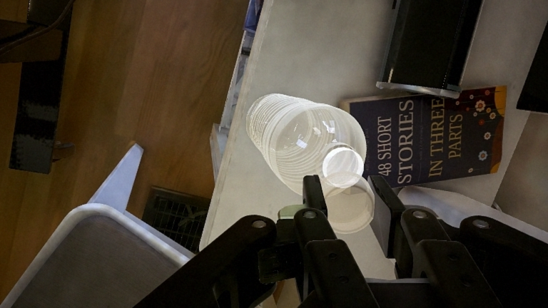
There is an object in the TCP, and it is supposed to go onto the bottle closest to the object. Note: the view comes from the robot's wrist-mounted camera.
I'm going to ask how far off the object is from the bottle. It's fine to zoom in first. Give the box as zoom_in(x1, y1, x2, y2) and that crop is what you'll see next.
zoom_in(250, 130, 390, 270)
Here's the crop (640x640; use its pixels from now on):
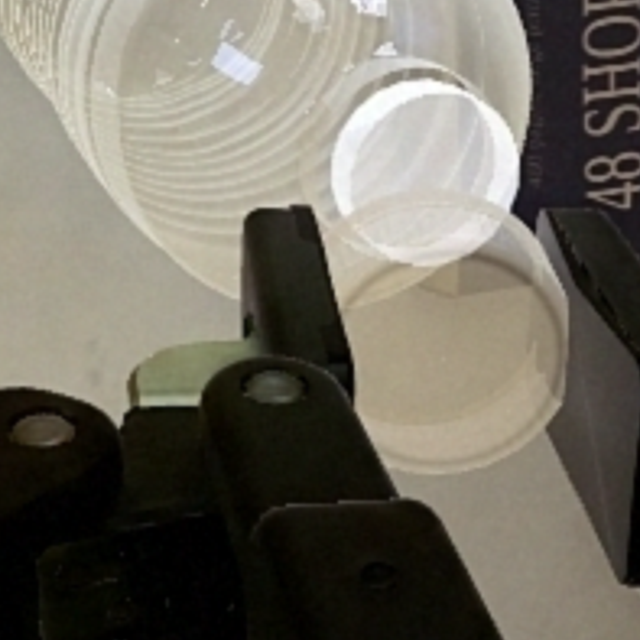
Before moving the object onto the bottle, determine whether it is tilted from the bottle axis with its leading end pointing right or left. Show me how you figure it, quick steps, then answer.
Leading end at x=423, y=310
10 mm back along its center line: x=441, y=354
If it were straight, that would be at x=462, y=345
The difference has a component of 20.1 px left
At about 9.47 px/mm, that's 20.1 / 9.47 = 2.1 mm
Its tail end leans asin(2.1 / 10) = 12° that way, so its leading end points right
Final answer: right
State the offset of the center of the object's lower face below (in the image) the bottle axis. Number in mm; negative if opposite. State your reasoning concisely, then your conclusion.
Leading end at x=423, y=310, bottle at x=435, y=180
Gap along the axis ≈ 23.0 mm
Pushed straight on, it lands at x=347, y=242
Its miss has a component of 57.1 px down in the image
Scale that way ≈ 8.01 px/mm
Offset = 57.1 / 8.01 = 7.1 mm
Final answer: 7.1
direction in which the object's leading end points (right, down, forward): [0.01, -0.32, 0.95]
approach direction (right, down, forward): [-0.20, -0.23, 0.95]
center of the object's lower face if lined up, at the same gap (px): x=522, y=239
